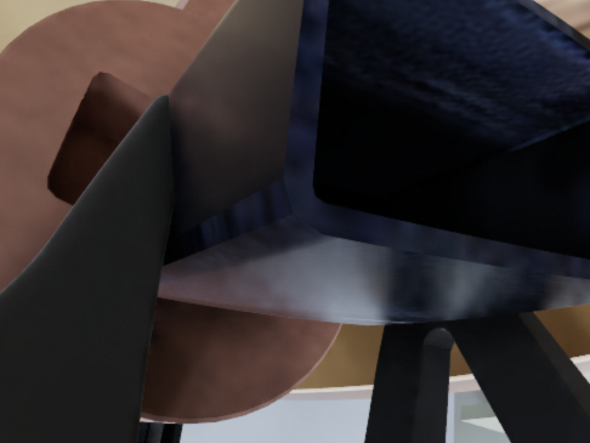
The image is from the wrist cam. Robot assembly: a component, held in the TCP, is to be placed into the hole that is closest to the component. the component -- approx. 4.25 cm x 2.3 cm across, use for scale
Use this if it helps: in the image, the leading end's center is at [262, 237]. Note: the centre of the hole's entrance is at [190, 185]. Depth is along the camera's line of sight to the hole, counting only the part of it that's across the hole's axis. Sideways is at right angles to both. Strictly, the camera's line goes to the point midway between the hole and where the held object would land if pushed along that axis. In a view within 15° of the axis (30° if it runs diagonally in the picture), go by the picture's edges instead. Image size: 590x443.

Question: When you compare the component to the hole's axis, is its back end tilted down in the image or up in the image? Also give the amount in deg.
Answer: Down, 1°
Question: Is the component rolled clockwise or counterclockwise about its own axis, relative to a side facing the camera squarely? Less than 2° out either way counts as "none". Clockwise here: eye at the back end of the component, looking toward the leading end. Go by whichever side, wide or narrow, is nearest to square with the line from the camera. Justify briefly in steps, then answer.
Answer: Across its leading end, its midline runs from [255, 313] to [270, 165]
Square to the camera, that would run from [290, 308] to [236, 165]
So it's rolled about 29° clockwise
So: Clockwise
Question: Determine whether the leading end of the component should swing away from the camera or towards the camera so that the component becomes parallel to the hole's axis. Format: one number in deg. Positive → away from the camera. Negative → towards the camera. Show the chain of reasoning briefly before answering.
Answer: If it were straight, the component would be seen about 39° from end-on
It's seen about 26° from end-on
Its back end leans 39 - 26 = 13° towards the camera, so its leading end points away from the camera
So: -13
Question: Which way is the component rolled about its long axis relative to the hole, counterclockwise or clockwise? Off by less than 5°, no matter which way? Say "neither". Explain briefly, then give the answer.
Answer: Across its leading end, its midline runs from [255, 313] to [270, 165]
Matched to the hole, that would run from [244, 311] to [280, 169]
So it's rolled about 9° counterclockwise
So: Counterclockwise
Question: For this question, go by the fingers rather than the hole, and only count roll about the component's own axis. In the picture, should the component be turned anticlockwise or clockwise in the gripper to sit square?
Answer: clockwise
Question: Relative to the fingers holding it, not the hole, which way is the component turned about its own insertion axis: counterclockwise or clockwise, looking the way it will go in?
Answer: Counterclockwise
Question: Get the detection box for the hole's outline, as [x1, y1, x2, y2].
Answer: [42, 66, 302, 296]
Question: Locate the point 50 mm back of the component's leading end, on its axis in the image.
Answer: [543, 126]
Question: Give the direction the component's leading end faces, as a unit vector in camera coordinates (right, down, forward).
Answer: [-0.54, 0.32, 0.78]
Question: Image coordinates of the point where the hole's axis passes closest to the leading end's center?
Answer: [216, 165]
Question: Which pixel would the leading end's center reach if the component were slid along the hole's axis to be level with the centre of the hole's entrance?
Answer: [233, 252]
